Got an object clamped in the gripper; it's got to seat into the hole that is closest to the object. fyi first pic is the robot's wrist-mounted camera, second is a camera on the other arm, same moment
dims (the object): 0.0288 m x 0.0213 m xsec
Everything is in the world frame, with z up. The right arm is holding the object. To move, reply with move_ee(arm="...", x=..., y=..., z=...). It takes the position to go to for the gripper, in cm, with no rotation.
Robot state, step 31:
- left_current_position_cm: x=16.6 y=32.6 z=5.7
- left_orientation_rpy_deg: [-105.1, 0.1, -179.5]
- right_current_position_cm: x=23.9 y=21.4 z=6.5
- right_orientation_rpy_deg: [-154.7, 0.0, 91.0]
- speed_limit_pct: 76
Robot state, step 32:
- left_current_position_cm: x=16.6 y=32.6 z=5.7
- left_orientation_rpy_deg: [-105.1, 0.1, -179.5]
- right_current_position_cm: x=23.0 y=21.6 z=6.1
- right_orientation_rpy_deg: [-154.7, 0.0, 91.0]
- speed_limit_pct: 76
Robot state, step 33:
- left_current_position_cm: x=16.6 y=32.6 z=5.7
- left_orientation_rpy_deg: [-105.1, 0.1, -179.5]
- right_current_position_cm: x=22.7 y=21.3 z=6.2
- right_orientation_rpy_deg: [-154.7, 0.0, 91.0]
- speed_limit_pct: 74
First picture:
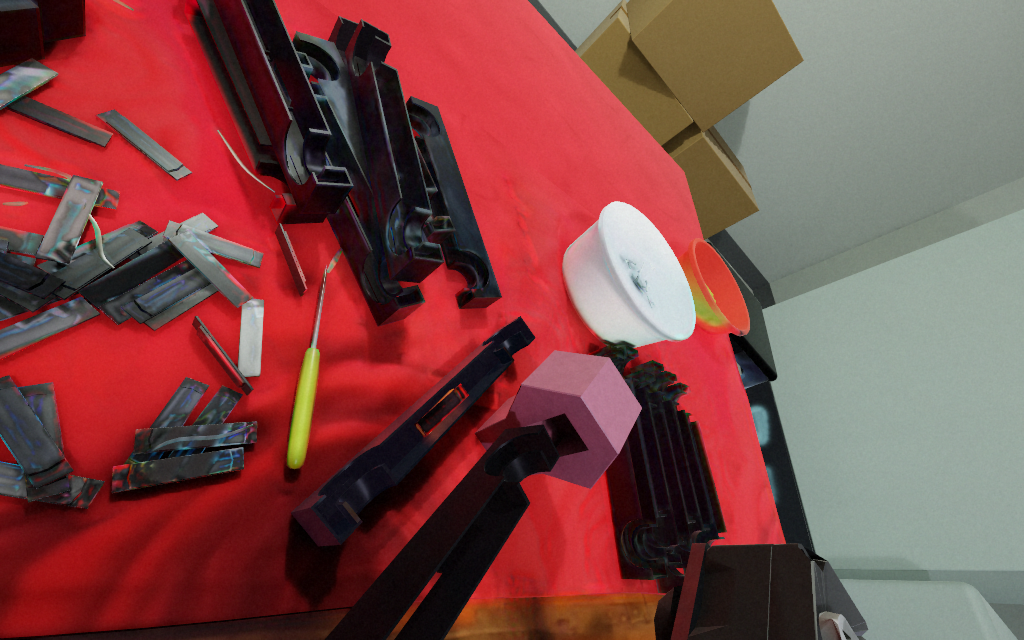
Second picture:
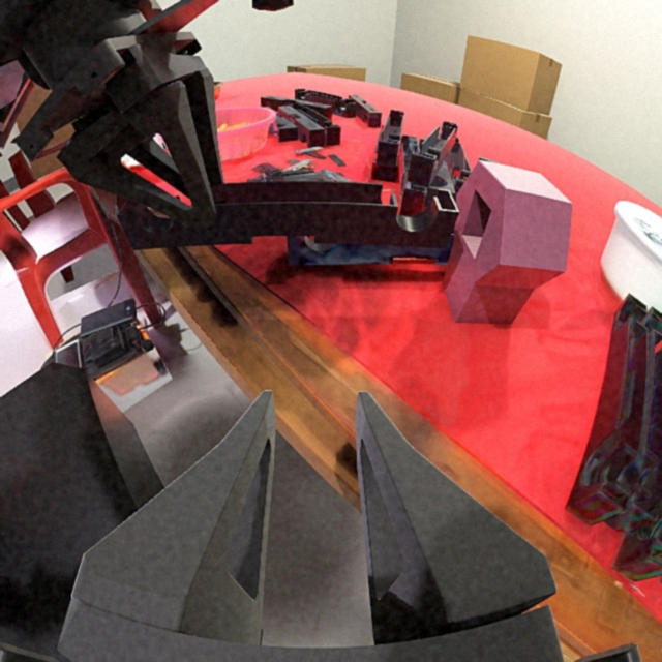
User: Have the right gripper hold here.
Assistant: move_ee(arm="right", x=22.7, y=21.3, z=6.2)
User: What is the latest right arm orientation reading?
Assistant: [-154.7, 0.0, 91.0]
